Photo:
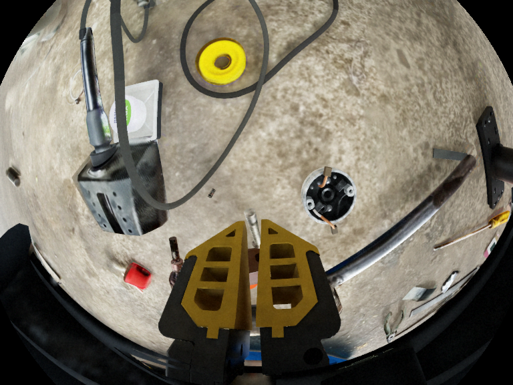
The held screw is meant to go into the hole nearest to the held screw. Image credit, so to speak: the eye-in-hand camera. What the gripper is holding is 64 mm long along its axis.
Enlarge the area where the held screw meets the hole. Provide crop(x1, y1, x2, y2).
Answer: crop(210, 180, 310, 280)
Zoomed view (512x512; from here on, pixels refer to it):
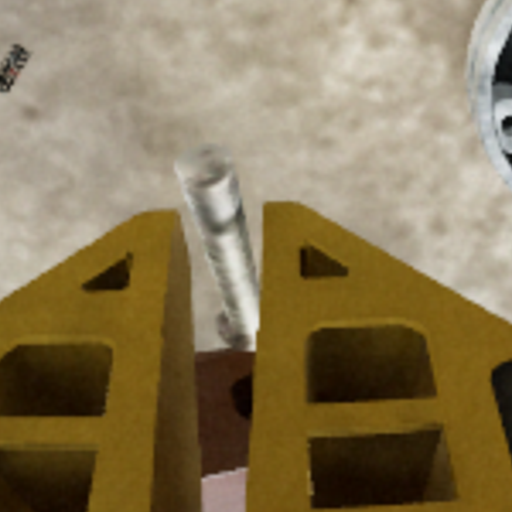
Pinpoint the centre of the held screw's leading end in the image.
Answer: (249, 328)
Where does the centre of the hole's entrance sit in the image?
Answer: (265, 395)
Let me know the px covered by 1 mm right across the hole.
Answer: 5.7
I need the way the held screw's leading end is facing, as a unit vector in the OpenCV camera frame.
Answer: [0.07, 0.48, 0.88]
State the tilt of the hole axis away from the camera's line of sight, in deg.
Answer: 24.7 degrees
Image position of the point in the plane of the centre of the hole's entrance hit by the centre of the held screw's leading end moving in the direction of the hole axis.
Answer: (269, 405)
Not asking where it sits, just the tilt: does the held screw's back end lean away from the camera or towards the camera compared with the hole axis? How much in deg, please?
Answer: towards, 15.1 degrees
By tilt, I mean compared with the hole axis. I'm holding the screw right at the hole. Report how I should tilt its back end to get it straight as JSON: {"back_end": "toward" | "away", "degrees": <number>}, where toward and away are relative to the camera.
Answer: {"back_end": "away", "degrees": 15.1}
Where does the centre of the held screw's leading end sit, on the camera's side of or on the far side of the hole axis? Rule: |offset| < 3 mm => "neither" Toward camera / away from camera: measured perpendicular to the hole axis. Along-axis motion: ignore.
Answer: neither
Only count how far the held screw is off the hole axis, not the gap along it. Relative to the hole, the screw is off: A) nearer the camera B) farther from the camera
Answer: A
